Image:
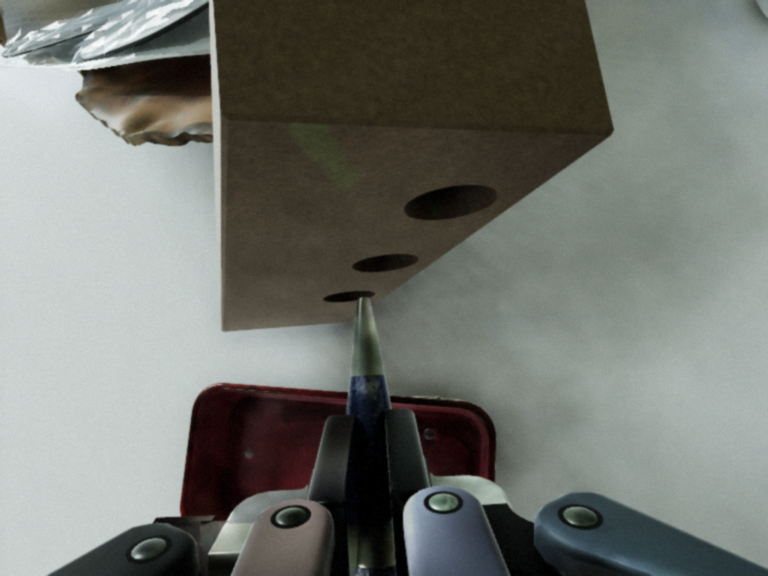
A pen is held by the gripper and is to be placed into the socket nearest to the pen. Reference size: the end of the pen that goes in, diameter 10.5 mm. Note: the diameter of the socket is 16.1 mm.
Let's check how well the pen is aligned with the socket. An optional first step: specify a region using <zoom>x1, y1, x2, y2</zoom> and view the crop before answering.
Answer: <zoom>240, 220, 510, 490</zoom>
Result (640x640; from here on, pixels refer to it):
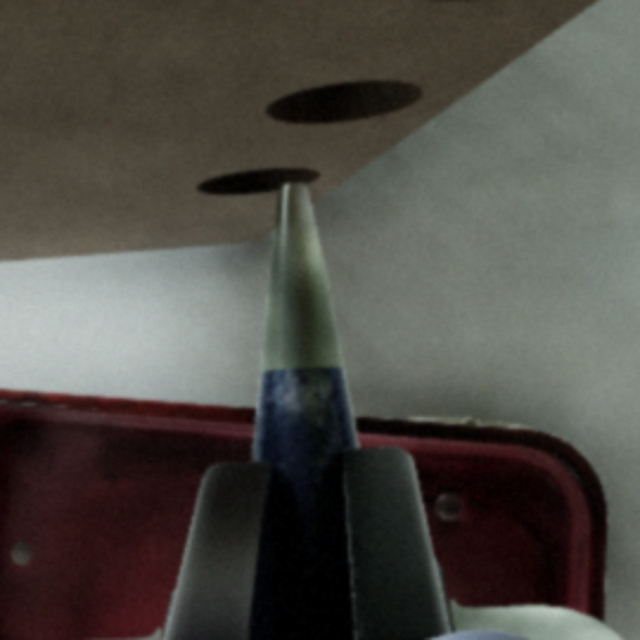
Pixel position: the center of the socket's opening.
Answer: [344, 103]
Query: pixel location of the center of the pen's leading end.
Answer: [293, 184]
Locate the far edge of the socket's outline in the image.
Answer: [345, 121]
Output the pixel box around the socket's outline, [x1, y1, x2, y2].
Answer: [265, 80, 424, 123]
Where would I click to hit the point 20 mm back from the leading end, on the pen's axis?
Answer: [302, 381]
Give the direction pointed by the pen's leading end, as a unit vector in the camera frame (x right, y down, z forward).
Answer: [-0.06, -0.97, 0.23]
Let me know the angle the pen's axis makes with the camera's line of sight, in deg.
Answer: 77.6
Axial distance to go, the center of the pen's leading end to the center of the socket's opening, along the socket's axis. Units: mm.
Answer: 7 mm
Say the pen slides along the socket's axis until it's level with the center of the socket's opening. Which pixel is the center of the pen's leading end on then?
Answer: [285, 120]
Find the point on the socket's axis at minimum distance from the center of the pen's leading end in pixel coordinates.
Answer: [353, 169]
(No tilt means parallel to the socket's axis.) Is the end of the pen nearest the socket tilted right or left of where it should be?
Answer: right
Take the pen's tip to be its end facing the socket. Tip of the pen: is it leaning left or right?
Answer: Right.
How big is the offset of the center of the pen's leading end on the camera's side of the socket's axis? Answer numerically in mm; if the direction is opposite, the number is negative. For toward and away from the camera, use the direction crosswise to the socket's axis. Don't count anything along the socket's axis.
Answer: -4
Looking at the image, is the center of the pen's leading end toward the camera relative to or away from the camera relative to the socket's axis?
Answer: away
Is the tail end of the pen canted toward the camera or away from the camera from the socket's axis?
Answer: toward
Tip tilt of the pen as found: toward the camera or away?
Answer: As found, the tip is tilted 2.1° away from the camera.
